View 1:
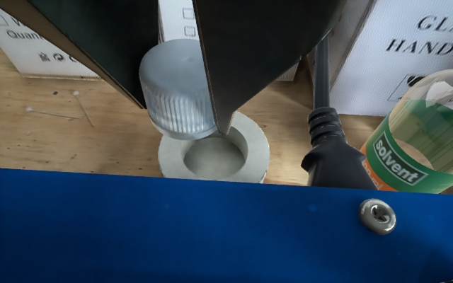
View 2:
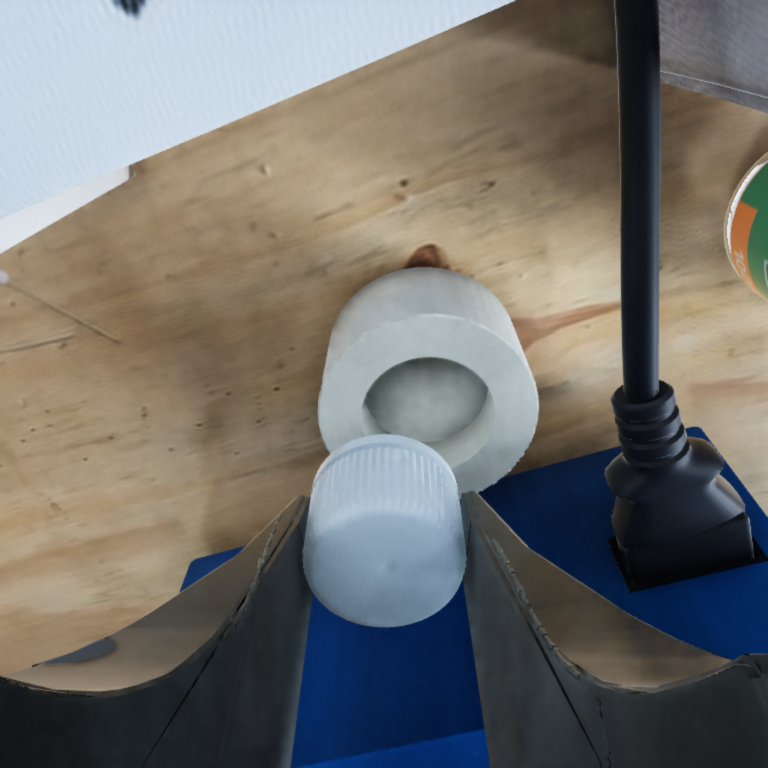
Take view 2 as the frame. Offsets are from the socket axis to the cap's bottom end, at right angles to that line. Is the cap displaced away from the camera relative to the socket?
Yes
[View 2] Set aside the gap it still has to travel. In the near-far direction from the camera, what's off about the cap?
It's too far from the camera.
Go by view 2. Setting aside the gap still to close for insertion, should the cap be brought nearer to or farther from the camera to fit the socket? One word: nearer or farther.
nearer
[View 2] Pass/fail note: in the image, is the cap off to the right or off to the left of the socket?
Off to the left
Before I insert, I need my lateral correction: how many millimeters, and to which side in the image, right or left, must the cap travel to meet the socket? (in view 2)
10.8 mm, right
